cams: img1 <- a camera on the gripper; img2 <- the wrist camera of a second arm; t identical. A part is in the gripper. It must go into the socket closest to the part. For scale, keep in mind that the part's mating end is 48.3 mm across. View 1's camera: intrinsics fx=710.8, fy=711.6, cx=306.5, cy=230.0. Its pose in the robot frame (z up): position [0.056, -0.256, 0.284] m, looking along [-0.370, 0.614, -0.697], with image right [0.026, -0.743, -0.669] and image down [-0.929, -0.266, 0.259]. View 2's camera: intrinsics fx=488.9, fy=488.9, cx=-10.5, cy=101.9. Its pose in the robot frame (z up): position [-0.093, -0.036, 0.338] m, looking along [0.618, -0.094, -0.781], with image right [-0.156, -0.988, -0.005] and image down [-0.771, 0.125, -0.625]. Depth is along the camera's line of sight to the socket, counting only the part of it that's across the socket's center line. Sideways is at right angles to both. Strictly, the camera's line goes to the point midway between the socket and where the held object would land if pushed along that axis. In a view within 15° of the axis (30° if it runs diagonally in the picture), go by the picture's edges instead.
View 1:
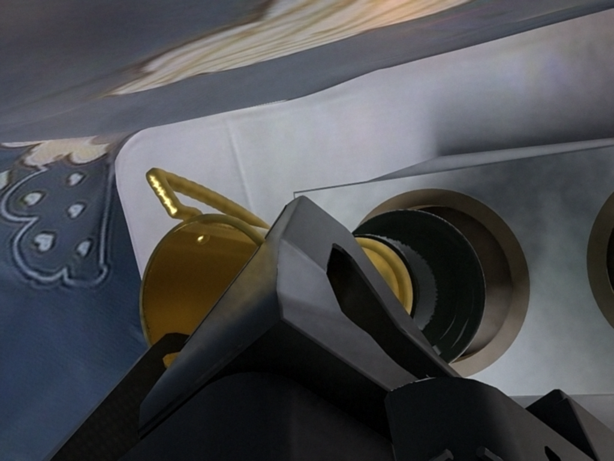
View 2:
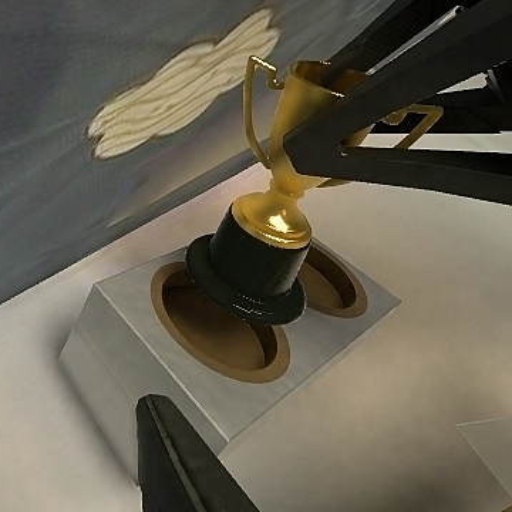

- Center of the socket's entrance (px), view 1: (429, 285)
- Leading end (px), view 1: (403, 291)
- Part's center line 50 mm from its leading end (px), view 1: (325, 296)
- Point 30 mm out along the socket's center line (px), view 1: (404, 292)
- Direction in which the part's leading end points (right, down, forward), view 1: [0.48, 0.05, 0.87]
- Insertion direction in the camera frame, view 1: [0.40, 0.00, 0.92]
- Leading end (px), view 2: (242, 276)
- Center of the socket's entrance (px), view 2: (217, 315)
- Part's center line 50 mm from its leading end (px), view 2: (287, 185)
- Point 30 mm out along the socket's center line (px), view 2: (247, 270)
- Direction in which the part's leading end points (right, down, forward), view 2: [-0.10, 0.87, 0.48]
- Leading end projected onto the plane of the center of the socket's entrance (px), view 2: (216, 316)
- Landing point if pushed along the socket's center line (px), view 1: (425, 285)
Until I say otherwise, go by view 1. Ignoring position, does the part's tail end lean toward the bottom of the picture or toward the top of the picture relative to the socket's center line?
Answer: Up
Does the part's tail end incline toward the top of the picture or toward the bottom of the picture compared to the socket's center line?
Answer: Up
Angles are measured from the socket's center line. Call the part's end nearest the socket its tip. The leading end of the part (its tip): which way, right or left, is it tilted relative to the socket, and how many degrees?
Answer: Right, 6°
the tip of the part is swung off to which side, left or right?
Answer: right
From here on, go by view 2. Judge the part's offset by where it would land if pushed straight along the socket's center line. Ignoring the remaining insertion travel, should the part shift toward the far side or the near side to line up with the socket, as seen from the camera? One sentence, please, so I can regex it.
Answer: It should shift toward the far side.
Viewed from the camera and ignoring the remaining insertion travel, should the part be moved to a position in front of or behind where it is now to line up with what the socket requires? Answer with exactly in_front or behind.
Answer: behind
